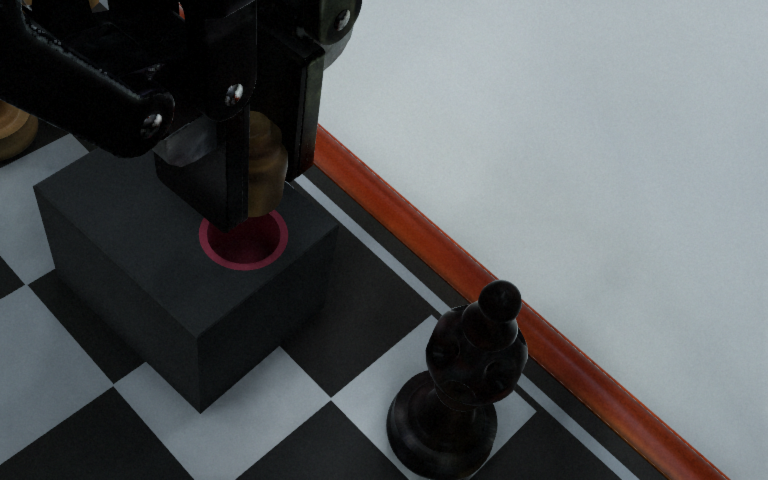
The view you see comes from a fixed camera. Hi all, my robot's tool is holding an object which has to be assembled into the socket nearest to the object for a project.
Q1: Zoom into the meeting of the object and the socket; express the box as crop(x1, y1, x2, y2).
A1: crop(140, 100, 360, 320)
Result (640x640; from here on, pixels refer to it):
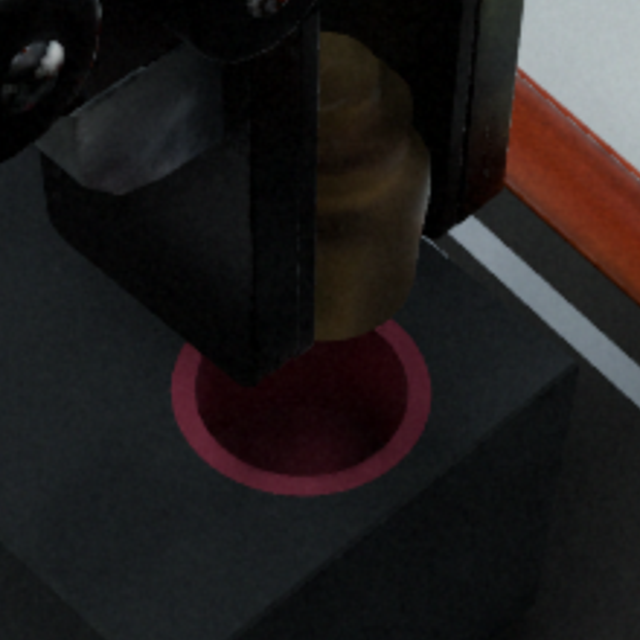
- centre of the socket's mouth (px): (302, 389)
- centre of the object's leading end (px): (322, 270)
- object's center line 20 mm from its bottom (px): (325, 101)
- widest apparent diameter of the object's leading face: 187 px
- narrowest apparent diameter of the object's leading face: 147 px
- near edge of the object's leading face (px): (319, 346)
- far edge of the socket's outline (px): (306, 305)
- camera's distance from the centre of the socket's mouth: 20.3 cm
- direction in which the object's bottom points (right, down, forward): [-0.14, 0.56, 0.82]
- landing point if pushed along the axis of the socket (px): (318, 359)

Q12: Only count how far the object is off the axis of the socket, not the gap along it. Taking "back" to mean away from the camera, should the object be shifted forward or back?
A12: forward

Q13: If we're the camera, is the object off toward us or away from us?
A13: away from us

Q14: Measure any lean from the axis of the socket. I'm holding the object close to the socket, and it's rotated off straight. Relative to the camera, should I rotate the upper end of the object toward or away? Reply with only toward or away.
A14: away

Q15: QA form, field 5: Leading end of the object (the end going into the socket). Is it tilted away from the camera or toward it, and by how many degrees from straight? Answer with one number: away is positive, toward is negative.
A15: 2°
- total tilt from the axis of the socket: 2 deg
